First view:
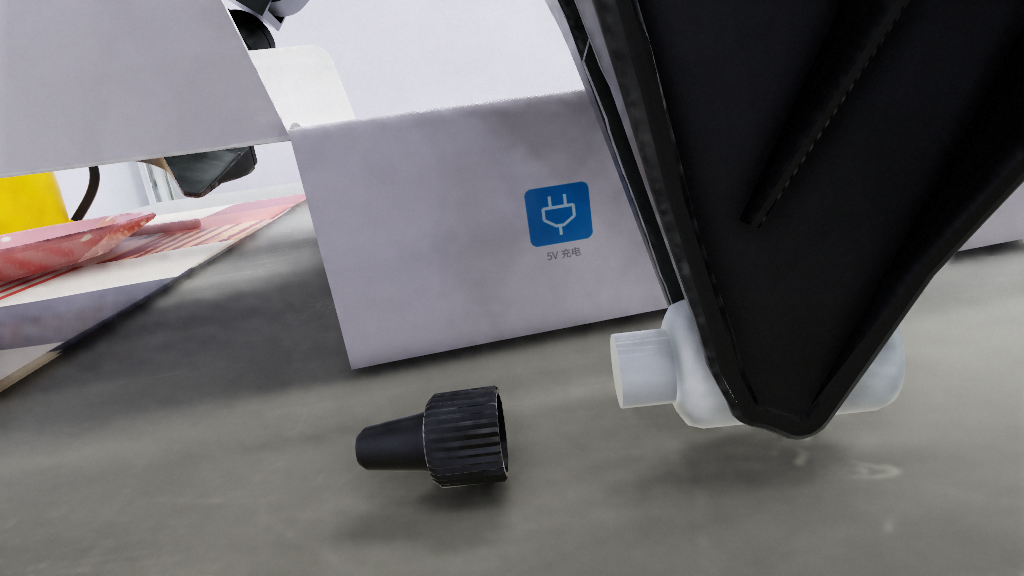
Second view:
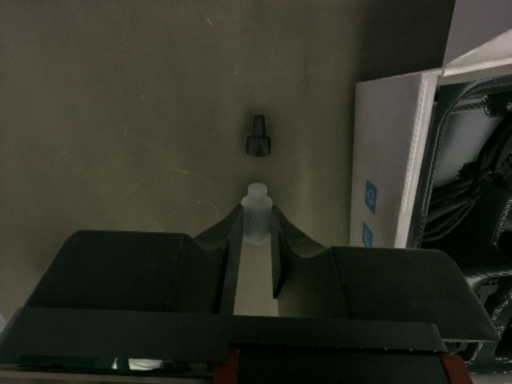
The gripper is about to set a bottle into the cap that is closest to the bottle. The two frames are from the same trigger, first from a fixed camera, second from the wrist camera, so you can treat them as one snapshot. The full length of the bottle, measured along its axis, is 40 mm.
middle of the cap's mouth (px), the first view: [502, 431]
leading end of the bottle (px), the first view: [616, 371]
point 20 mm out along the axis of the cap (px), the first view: [624, 416]
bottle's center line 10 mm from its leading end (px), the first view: [679, 364]
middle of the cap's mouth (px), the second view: [258, 153]
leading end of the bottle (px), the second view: [257, 186]
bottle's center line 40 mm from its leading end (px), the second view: [255, 236]
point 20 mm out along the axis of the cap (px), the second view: [257, 182]
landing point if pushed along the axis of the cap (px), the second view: [258, 157]
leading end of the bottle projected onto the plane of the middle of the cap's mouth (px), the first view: [495, 386]

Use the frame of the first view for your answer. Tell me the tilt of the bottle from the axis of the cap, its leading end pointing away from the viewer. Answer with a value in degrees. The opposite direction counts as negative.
0

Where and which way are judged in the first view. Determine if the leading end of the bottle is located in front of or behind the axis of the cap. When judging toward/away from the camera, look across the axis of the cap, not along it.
in front

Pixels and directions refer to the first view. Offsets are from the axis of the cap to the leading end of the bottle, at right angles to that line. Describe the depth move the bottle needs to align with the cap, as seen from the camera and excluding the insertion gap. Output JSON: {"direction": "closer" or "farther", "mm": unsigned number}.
{"direction": "farther", "mm": 3.2}

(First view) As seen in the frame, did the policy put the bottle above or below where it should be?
Above

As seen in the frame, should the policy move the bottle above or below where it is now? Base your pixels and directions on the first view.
Below
